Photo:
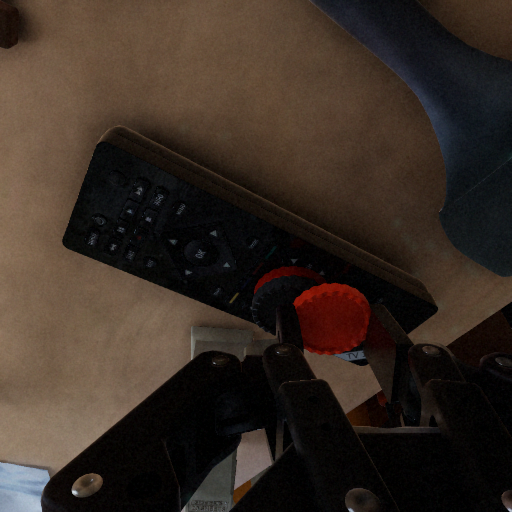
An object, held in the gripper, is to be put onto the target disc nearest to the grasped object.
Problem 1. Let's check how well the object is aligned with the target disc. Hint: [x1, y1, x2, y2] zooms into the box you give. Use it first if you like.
[150, 150, 420, 420]
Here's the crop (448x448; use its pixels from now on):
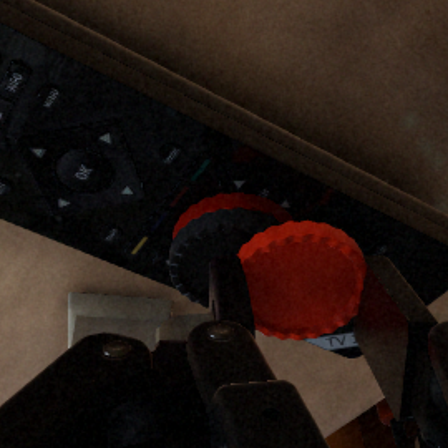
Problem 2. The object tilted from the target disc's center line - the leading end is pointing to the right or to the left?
left
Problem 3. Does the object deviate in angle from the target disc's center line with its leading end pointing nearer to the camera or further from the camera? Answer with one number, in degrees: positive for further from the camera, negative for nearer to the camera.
8
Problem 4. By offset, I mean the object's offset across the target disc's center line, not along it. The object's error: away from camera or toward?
Toward the camera.
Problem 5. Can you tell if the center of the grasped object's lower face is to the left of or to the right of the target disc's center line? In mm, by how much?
right, 15.3 mm
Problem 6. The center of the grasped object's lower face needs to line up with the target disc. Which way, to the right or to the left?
left
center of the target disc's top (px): (234, 271)
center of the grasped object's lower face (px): (296, 273)
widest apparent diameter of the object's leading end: 136 px
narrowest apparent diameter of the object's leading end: 102 px
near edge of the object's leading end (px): (292, 220)
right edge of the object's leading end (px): (364, 265)
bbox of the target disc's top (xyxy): [169, 225, 300, 312]
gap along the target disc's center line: 3.6 mm
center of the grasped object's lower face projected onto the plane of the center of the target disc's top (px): (294, 263)
